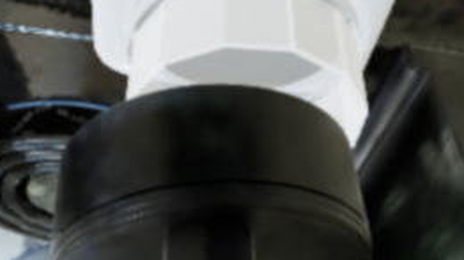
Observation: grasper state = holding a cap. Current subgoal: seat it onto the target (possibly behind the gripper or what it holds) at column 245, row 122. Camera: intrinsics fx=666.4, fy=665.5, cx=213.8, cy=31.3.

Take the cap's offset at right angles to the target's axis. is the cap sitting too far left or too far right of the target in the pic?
too far left
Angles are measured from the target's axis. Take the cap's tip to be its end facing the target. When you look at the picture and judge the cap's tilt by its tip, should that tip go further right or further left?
The tip should go further right.
